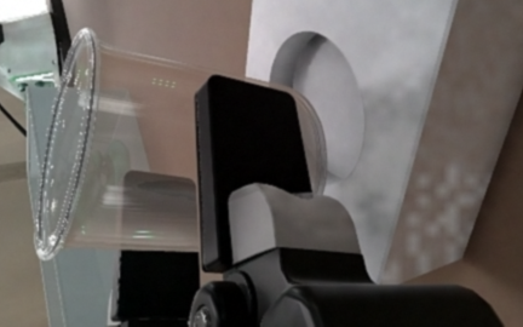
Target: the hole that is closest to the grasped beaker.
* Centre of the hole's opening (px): (309, 108)
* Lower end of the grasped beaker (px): (280, 168)
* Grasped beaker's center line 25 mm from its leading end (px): (198, 157)
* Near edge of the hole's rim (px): (360, 94)
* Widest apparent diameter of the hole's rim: 157 px
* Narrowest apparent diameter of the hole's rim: 92 px
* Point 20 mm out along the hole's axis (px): (254, 117)
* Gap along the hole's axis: 21.2 mm
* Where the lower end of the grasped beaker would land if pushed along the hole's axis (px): (341, 154)
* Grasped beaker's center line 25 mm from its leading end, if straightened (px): (196, 187)
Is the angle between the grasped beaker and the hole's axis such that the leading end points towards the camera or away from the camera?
Away
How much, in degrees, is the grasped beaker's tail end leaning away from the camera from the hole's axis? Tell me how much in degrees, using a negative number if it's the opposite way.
-5
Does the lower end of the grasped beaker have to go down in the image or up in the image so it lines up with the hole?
Up
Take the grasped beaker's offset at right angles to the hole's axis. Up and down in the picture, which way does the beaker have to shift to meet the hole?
Up
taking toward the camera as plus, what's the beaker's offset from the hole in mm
+10.9 mm
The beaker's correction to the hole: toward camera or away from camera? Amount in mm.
Away from camera, 10.9 mm.
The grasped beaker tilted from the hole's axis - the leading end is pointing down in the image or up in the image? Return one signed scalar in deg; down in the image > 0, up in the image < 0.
17
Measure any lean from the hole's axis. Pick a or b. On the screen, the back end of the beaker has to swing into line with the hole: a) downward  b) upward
a
